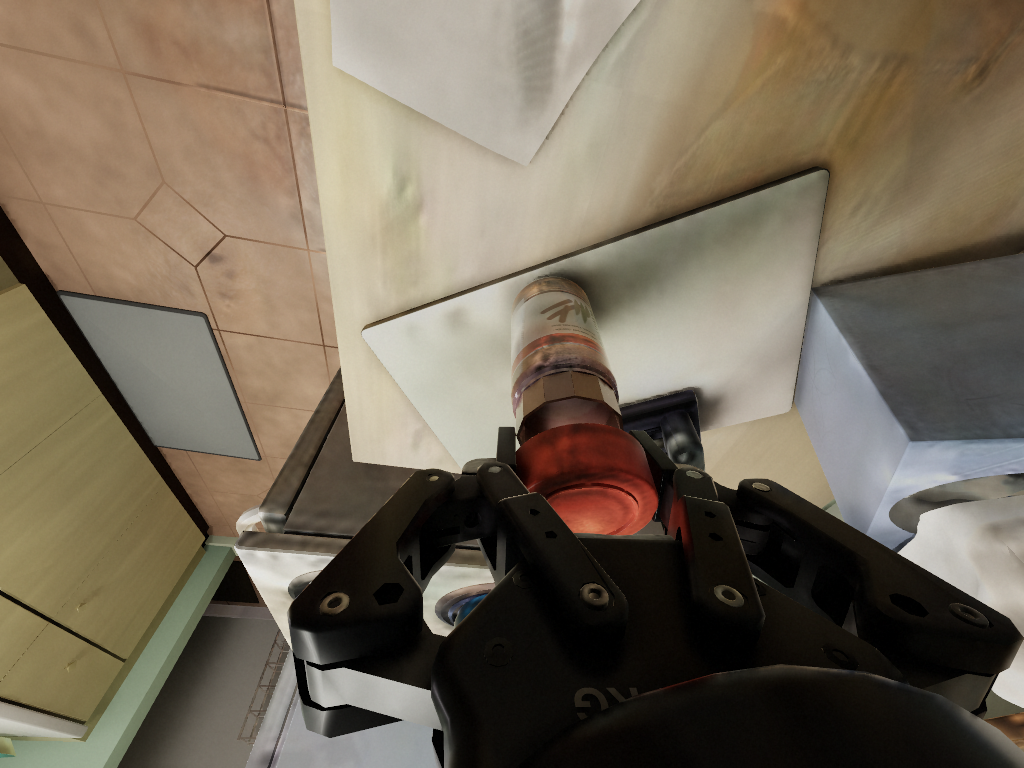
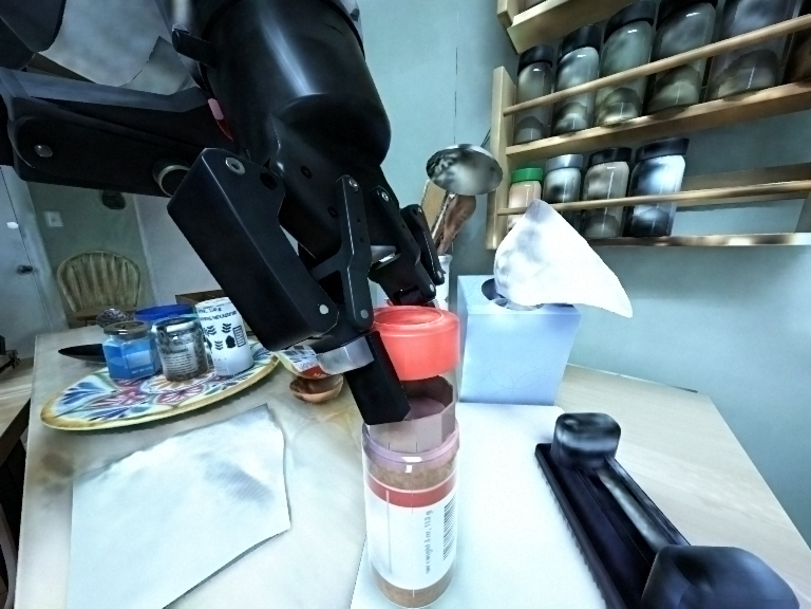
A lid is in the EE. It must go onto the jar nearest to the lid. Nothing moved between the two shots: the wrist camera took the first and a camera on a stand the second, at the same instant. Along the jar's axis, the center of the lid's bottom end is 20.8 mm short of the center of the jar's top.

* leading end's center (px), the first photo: [576, 469]
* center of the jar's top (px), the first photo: [570, 435]
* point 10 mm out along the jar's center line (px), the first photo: [572, 452]
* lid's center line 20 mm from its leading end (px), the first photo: [584, 514]
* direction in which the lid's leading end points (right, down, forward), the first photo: [-0.01, -0.64, 0.77]
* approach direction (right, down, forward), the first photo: [0.00, -0.64, 0.77]
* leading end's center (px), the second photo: [405, 354]
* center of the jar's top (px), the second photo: [410, 391]
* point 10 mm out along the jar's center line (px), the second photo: [409, 374]
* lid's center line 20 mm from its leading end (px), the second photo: [404, 316]
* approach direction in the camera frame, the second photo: [0.02, 0.97, 0.23]
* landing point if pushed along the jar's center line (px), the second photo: [405, 390]
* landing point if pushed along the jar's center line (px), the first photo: [570, 431]

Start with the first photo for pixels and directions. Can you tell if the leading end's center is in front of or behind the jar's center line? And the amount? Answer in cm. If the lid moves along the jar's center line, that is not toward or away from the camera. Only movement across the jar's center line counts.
in front, 0.2 cm

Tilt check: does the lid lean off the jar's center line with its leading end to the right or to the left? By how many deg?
left, 1°

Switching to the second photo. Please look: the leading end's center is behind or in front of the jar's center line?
behind
